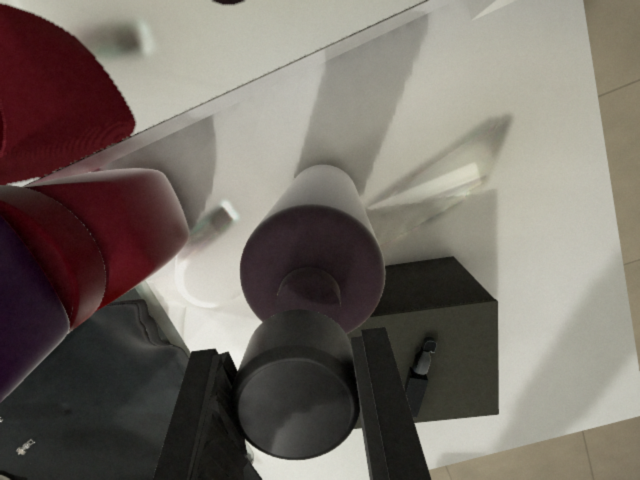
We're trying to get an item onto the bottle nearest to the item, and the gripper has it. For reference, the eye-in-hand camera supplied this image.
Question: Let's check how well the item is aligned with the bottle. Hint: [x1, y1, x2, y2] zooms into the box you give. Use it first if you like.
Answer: [170, 210, 430, 470]
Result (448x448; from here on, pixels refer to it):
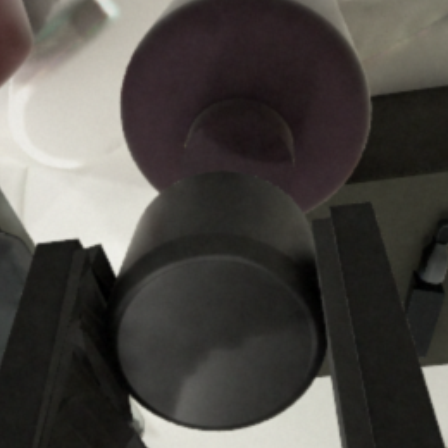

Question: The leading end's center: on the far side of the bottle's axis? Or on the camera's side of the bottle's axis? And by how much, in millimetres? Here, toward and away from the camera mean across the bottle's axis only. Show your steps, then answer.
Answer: Leading end at (223, 253), bottle at (236, 170)
Gap along the axis ≈ 25.1 mm
Pushed straight on, it lands at (234, 182)
Its miss has a component of 12.0 px away from the camera
Scale that way ≈ 3.85 px/mm
Offset = 12.0 / 3.85 = 3.1 mm
=> 3.1 mm to the far side

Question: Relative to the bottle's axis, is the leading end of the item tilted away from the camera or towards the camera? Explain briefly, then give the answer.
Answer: Leading end at (223, 253)
20 mm back along its center line: (216, 330)
If it were straight, that would be at (211, 339)
The difference has a component of 9.2 px towards the camera
At about 5.16 px/mm, that's 9.2 / 5.16 = 1.8 mm
Its tail end leans asin(1.8 / 20) = 5° that way, so its leading end points away from the camera
=> away

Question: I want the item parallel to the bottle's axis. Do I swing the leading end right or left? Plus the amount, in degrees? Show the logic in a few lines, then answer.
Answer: Leading end at (223, 253)
20 mm back along its center line: (216, 330)
If it were straight, that would be at (211, 339)
The difference has a component of 4.1 px right
At about 6.55 px/mm, that's 4.1 / 6.55 = 0.6 mm
Its tail end leans asin(0.6 / 20) = 2° that way, so its leading end points left
=> 2 degrees right
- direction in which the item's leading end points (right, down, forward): [-0.01, -0.23, 0.97]
